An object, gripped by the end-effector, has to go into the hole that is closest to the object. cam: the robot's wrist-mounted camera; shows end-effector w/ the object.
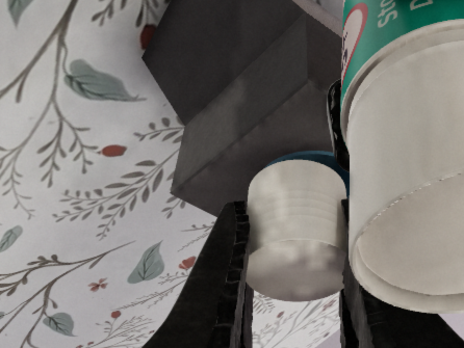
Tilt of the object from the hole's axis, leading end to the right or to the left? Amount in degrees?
Left, 1°
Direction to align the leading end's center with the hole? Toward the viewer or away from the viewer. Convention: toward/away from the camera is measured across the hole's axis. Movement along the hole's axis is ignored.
Away
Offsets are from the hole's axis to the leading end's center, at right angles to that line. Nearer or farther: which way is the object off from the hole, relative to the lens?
Nearer
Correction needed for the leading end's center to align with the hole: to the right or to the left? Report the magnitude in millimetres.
Right, 3 mm
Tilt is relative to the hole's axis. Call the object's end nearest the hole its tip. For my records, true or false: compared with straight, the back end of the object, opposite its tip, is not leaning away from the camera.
True
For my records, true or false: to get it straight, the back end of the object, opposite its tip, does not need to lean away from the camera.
False
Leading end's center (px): (297, 194)
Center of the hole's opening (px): (312, 186)
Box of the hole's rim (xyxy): [261, 154, 362, 213]
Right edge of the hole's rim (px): (362, 184)
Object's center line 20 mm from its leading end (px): (298, 272)
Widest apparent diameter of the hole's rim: 100 px
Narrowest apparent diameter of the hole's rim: 60 px
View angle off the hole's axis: 52°
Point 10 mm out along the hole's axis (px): (312, 220)
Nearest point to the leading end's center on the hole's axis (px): (313, 225)
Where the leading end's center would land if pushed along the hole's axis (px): (297, 153)
